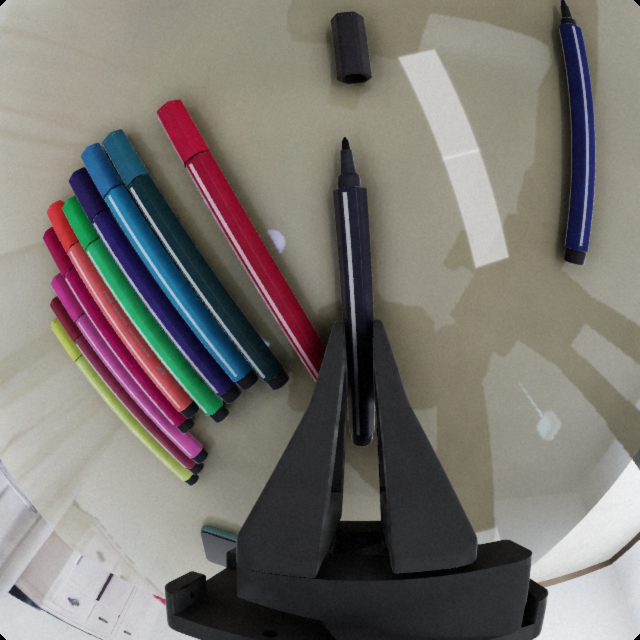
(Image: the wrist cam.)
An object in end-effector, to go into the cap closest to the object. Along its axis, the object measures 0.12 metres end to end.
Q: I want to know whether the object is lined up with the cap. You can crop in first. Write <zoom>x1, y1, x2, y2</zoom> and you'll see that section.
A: <zoom>230, 20, 430, 220</zoom>
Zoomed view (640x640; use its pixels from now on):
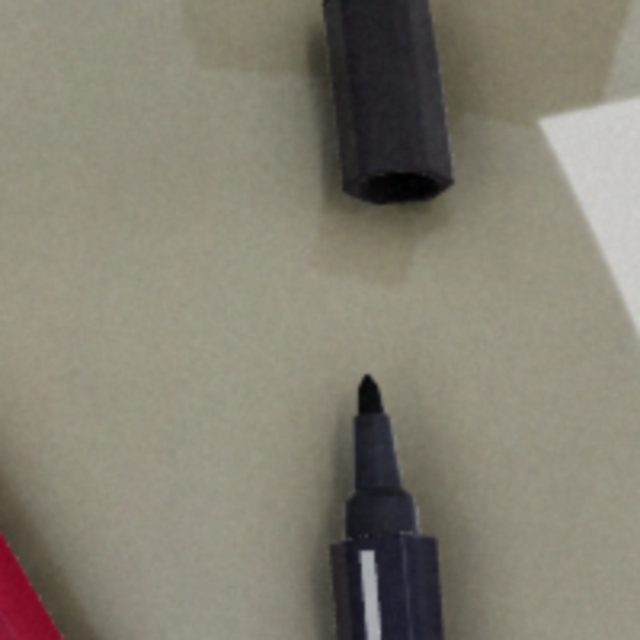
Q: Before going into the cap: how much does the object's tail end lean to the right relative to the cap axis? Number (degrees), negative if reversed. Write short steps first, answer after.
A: Leading end at x=366, y=374
20 mm back along its center line: x=384, y=562
If it were straight, that would be at x=381, y=562
The difference has a component of 2.7 px to the right
At about 9.85 px/mm, that's 2.7 / 9.85 = 0.3 mm
Its tail end leans asin(0.3 / 20) = 1° that way, so its leading end points to the left
Answer: 1
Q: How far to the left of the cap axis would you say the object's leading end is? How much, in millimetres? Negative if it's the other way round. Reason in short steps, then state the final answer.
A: Leading end at x=366, y=374, cap at x=398, y=187
Gap along the axis ≈ 21.3 mm
Pushed straight in, it lands at x=349, y=189
Its miss has a component of 49.3 px to the left
Scale that way ≈ 9.77 px/mm
Offset = 49.3 / 9.77 = 5.0 mm
Answer: 5.0
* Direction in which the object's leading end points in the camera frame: [-0.09, -0.93, -0.34]
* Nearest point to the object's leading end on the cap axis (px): x=417, y=372
